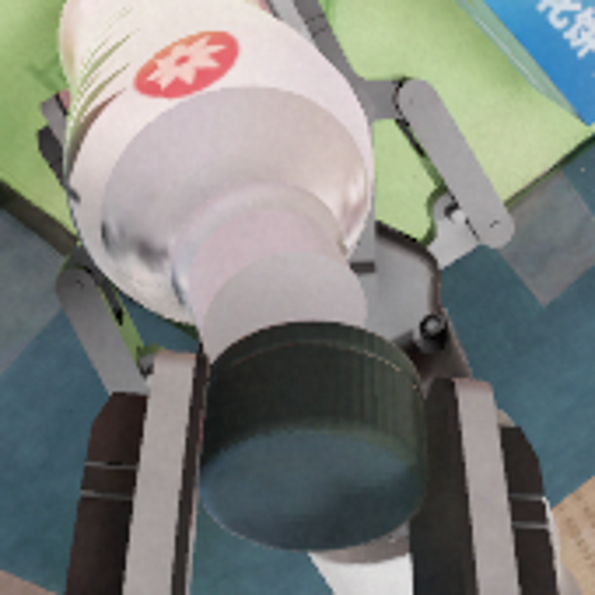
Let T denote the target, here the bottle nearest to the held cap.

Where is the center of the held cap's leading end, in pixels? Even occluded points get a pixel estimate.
(312, 397)
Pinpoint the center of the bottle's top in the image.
(285, 326)
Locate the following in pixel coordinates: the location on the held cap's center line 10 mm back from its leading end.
(312, 452)
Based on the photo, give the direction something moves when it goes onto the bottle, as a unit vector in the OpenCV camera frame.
[-0.30, -0.71, 0.64]
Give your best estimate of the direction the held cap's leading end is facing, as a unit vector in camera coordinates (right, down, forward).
[-0.04, -0.82, 0.57]
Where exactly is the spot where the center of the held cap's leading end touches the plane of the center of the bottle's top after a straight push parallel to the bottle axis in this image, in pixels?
(283, 328)
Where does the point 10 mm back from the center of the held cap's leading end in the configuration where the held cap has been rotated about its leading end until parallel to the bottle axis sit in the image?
(331, 444)
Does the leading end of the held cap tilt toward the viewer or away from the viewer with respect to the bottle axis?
toward
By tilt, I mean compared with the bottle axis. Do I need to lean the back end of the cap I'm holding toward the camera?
Yes.
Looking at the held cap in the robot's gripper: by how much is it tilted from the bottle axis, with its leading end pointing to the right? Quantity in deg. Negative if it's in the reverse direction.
17
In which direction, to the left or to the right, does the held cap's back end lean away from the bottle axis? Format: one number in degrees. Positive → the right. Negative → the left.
-17
